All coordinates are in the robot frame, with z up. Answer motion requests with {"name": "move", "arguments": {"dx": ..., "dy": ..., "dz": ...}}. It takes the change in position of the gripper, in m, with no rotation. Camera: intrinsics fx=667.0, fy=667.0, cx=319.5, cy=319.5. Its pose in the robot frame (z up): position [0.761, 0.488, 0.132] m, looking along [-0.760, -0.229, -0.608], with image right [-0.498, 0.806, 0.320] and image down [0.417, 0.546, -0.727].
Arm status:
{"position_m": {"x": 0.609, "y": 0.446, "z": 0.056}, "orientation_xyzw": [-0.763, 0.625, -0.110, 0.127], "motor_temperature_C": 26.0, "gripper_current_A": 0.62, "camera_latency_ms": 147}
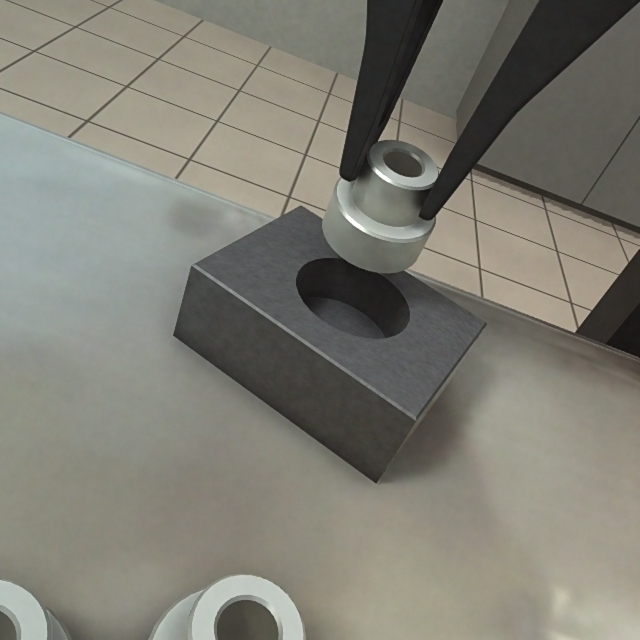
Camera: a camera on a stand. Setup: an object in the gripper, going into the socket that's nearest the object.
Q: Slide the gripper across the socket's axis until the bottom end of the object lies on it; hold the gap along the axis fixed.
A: {"name": "move", "arguments": {"dx": 0.012, "dy": 0.006, "dz": 0.000}}
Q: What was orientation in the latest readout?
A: [-0.763, 0.625, -0.110, 0.127]
